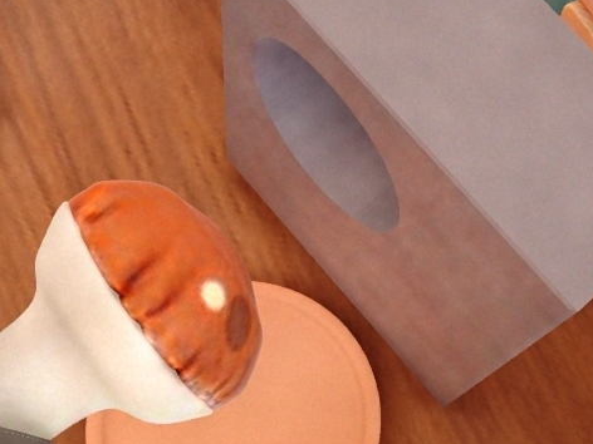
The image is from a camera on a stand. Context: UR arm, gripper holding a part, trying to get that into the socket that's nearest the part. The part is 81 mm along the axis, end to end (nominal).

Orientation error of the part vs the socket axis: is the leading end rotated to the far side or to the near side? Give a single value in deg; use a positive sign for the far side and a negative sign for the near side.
-3

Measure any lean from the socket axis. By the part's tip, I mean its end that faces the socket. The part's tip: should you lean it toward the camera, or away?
away

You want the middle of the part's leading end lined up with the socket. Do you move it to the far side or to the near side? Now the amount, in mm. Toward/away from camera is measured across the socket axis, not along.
far side, 8.1 mm

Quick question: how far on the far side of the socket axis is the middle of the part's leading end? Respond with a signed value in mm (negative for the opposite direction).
-8.1

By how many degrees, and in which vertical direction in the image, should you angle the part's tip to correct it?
4° up

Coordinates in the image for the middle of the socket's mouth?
[322, 138]

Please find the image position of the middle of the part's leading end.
[231, 248]

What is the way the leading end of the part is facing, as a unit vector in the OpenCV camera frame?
[0.79, -0.54, 0.29]

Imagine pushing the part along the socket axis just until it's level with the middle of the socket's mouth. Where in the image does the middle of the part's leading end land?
[352, 158]
